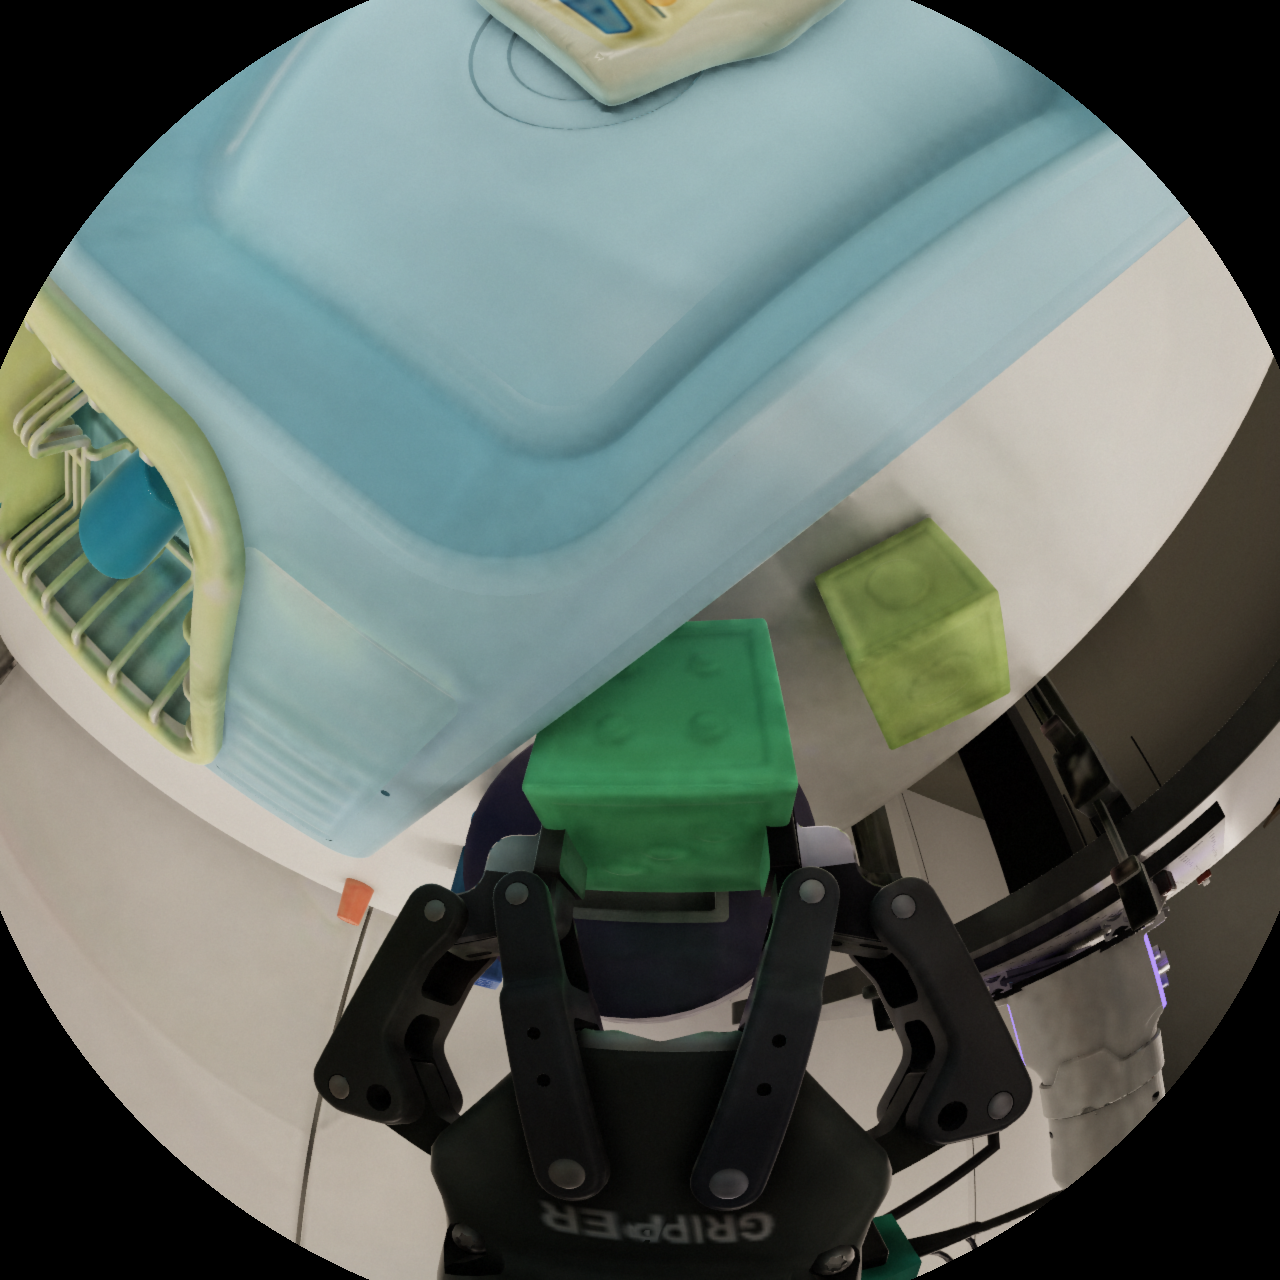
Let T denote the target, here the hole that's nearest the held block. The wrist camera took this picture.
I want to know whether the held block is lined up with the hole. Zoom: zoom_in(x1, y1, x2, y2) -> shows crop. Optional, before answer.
zoom_in(470, 560, 910, 1000)
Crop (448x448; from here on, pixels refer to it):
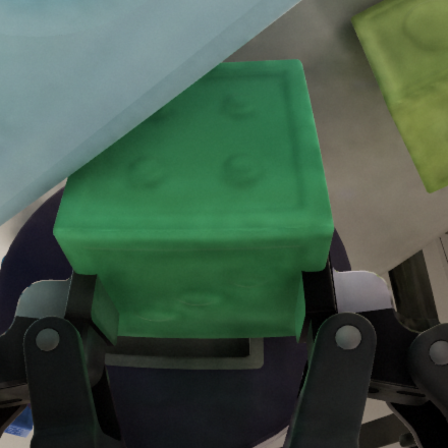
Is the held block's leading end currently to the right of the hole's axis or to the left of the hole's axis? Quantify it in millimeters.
15.3 mm right
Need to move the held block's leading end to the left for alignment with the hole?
yes
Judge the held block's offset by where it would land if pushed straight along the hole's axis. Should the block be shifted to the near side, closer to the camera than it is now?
No
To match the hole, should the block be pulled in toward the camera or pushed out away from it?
Pushed out
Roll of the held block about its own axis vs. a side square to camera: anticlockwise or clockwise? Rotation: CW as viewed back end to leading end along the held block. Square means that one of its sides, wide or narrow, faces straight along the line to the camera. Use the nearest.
clockwise
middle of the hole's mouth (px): (167, 282)
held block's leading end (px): (211, 258)
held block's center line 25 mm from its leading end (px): (207, 210)
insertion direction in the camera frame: [0.10, 0.78, 0.62]
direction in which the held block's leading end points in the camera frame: [0.11, 0.78, 0.61]
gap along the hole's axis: 22.9 mm
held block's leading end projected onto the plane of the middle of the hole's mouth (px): (214, 291)
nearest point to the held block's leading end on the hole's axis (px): (159, 248)
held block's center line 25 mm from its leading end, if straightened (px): (208, 211)
